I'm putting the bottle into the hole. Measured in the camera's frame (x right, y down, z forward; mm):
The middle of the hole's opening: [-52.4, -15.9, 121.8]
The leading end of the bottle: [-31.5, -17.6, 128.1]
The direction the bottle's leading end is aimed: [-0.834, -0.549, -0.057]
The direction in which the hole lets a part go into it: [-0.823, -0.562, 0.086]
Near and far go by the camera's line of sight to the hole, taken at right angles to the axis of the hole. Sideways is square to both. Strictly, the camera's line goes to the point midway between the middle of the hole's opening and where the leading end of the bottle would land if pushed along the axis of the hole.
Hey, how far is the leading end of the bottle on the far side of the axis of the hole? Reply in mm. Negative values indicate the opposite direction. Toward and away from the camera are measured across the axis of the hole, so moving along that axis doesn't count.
+6.6
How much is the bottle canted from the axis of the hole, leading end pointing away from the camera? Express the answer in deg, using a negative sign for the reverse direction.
-8
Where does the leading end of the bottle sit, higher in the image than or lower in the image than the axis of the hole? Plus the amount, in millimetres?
Higher, 13.8 mm
